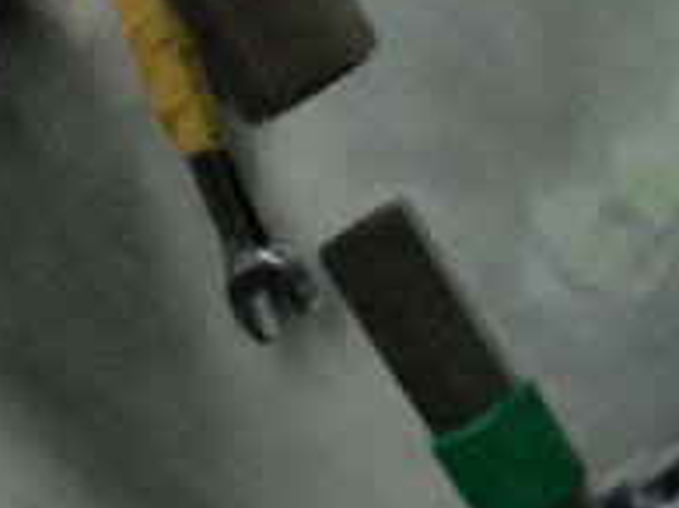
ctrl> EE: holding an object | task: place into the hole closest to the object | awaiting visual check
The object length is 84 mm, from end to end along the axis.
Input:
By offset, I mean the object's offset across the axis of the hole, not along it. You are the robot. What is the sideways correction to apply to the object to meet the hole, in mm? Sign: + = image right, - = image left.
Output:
+2.8 mm
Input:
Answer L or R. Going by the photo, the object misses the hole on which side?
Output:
L
